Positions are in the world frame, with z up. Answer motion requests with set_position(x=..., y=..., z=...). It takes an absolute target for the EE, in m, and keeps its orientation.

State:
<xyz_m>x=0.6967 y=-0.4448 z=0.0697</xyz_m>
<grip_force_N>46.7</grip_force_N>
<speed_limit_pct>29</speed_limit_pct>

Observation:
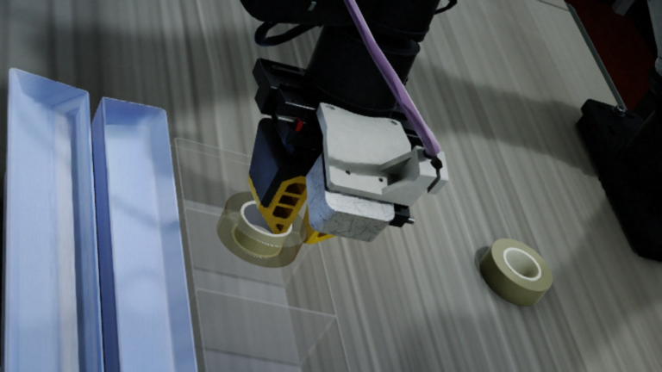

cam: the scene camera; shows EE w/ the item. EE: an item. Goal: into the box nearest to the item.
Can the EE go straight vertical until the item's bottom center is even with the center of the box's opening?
set_position(x=0.6967, y=-0.4448, z=0.0622)
